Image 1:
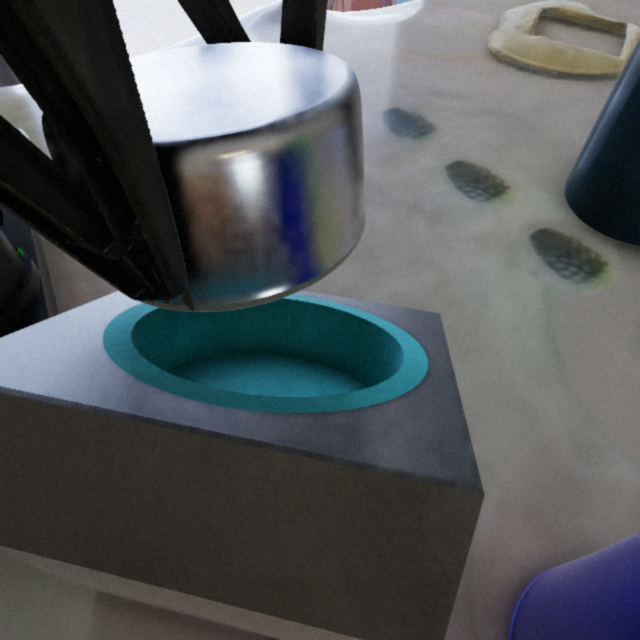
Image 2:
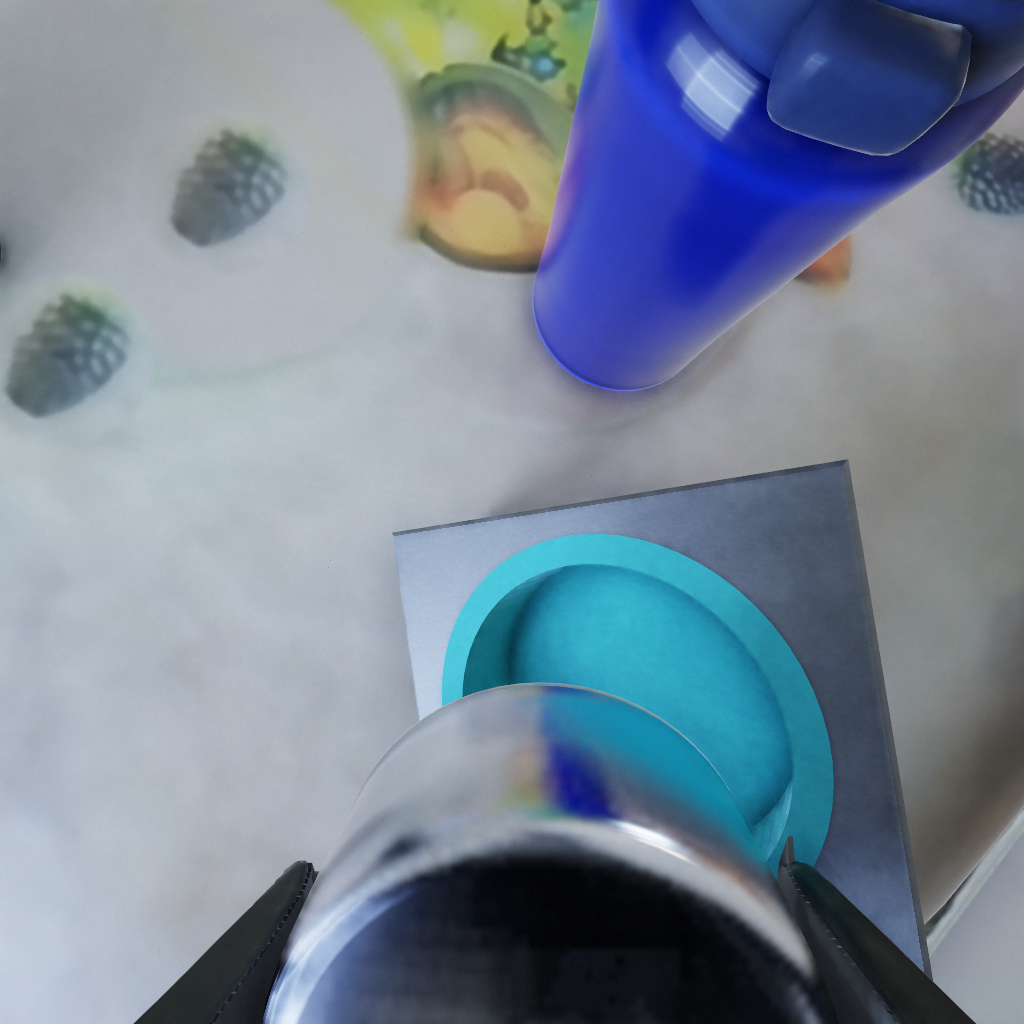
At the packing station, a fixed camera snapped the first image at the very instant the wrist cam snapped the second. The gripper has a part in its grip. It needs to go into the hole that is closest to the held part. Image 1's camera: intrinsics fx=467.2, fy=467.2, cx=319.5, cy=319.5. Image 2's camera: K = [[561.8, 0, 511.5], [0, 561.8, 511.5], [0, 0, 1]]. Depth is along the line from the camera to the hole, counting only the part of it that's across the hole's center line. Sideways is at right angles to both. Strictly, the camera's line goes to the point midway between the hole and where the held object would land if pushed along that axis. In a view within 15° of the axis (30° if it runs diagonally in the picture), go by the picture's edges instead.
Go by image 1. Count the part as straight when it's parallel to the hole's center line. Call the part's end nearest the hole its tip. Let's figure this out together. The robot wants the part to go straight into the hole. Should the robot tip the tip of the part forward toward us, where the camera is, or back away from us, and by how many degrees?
Forward toward us, 25 degrees.

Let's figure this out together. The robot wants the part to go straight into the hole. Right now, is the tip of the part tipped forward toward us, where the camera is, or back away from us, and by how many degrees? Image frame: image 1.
Back away from us, 25 degrees.

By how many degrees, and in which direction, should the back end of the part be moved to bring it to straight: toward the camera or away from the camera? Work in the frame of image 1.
25°, away from the camera

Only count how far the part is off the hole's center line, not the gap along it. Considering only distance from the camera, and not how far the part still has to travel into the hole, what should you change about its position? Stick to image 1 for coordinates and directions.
Move it closer to the camera

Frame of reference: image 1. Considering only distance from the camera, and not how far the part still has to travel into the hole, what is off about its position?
It is too far from the camera

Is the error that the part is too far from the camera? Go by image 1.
Yes

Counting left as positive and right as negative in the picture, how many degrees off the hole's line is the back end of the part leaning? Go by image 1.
12°

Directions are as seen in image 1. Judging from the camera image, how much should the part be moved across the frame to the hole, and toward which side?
12.8 mm toward the right

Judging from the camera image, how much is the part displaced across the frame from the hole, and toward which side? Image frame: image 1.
12.8 mm toward the left
